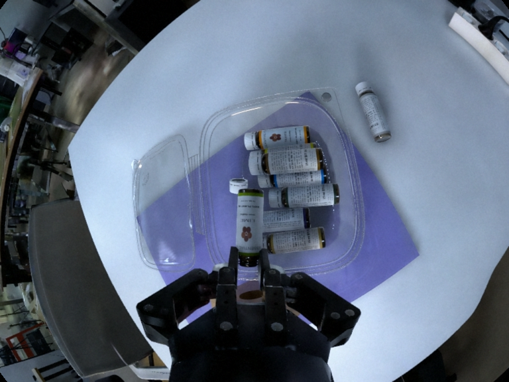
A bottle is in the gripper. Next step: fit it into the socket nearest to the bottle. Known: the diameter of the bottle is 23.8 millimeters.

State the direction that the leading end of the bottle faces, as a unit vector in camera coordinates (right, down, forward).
[-0.04, 0.99, -0.12]
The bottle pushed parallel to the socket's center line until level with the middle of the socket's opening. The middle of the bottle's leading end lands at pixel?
[253, 295]
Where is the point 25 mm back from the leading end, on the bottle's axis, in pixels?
[249, 238]
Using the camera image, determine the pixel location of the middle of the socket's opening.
[253, 294]
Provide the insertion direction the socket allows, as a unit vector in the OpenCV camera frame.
[0.16, 0.98, -0.15]
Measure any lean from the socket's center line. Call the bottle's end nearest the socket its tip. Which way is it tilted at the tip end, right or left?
left
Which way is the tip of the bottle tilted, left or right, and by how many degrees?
Left, 11 degrees
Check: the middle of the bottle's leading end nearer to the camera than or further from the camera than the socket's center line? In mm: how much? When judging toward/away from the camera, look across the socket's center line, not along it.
Unclear from this view: probably between 11.0 mm nearer and 3.0 mm further. A closer look or another angle would help.
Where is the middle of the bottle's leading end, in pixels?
[248, 265]
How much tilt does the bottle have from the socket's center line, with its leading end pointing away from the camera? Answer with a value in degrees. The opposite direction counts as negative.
3
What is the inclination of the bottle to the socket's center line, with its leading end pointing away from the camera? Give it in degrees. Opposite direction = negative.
3
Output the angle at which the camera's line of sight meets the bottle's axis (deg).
77°
